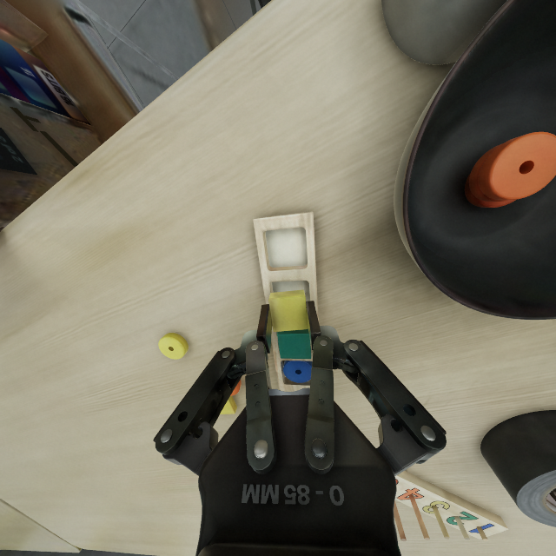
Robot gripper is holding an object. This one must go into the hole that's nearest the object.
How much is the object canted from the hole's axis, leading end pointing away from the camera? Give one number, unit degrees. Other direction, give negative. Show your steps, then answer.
If it were straight, the object would be seen about 30° from end-on
It's seen about 25° from end-on
Its back end leans 30 - 25 = 5° towards the camera, so its leading end points away from the camera
Answer: 5
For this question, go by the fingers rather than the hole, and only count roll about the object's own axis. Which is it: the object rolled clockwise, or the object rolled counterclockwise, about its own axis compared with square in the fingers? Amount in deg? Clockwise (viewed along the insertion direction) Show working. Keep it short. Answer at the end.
Across its leading end, its midline runs from (272, 308) to (305, 305)
Square in the fingers, that would run from (272, 307) to (305, 305)
So it's rolled about 1° counterclockwise
Answer: Counterclockwise, 1 degree
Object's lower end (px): (288, 306)
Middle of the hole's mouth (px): (290, 298)
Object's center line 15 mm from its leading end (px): (288, 313)
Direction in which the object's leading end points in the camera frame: [0.06, -0.28, 0.96]
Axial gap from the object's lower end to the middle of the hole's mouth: 15.4 mm
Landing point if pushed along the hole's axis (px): (290, 299)
